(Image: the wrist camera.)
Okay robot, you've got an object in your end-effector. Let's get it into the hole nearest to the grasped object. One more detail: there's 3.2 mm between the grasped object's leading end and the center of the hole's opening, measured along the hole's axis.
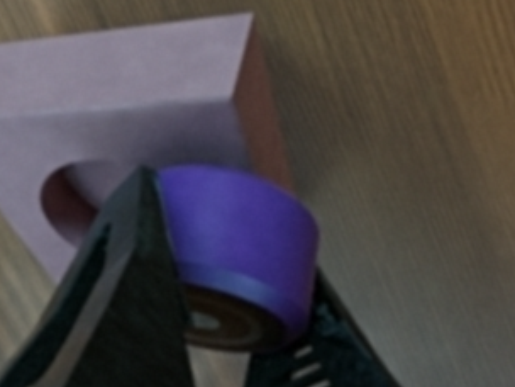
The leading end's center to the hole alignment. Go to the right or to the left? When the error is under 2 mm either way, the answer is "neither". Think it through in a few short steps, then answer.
Leading end at (223, 213), hole at (127, 223)
Gap along the axis ≈ 3.2 mm
Pushed straight in, it lands at (225, 203)
Its miss has a component of 88.8 px to the right
Scale that way ≈ 3.97 px/mm
Offset = 88.8 / 3.97 = 22.4 mm
Final answer: left
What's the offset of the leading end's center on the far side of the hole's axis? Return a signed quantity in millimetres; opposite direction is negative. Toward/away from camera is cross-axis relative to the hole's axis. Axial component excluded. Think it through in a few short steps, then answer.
Leading end at (223, 213), hole at (127, 223)
Gap along the axis ≈ 3.2 mm
Pushed straight in, it lands at (225, 203)
Its miss has a component of 46.6 px nearer to the camera
Scale that way ≈ 2.35 px/mm
Offset = 46.6 / 2.35 = 19.8 mm
Final answer: -19.8
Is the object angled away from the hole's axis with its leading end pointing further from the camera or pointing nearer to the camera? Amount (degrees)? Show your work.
If it were straight, the object would be seen about 53° from end-on
It's seen about 61° from end-on
Its tail end leans 61 - 53 = 8° further from the camera, so its leading end points nearer to the camera
Final answer: 8 deg nearer
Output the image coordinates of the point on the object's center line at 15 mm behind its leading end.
(210, 270)
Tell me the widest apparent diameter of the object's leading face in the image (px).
182
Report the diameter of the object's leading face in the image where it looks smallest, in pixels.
89
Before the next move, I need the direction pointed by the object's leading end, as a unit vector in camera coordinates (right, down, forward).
[0.21, -0.86, 0.47]
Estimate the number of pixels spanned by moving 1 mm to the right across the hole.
3.8
